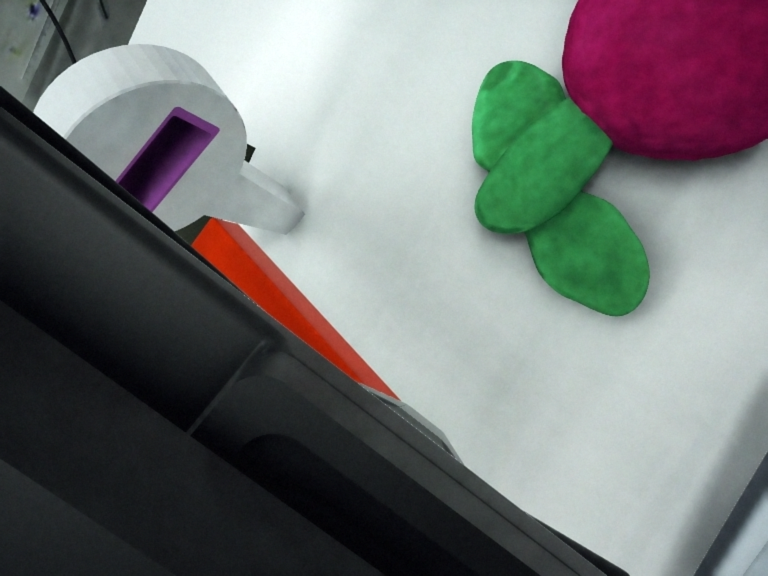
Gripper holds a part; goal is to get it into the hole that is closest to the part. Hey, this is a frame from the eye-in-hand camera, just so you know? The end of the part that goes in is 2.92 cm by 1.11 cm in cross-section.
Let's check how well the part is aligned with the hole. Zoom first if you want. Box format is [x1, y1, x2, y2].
[0, 70, 320, 390]
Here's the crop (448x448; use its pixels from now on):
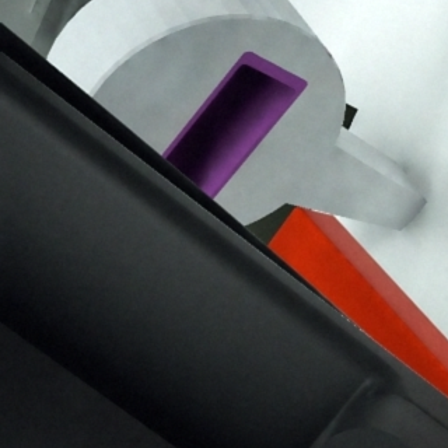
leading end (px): (270, 269)
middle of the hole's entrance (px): (220, 138)
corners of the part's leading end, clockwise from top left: (294, 203), (334, 213), (248, 329), (206, 326)
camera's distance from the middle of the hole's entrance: 19.0 cm
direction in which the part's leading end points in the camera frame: [-0.66, -0.66, 0.36]
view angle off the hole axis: 45.3 deg
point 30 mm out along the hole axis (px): (287, 241)
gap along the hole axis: 30.8 mm

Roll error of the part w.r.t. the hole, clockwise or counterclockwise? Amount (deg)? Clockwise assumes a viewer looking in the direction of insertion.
counterclockwise, 1.3 deg

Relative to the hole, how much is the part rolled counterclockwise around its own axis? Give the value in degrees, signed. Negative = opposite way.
1.3

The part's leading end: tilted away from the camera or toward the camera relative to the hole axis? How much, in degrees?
toward, 2.3 deg

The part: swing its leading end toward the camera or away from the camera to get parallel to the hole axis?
away

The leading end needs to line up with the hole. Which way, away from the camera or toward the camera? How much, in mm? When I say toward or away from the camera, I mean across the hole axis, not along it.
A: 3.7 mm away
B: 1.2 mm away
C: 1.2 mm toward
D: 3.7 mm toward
D

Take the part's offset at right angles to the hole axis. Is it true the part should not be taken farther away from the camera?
Yes
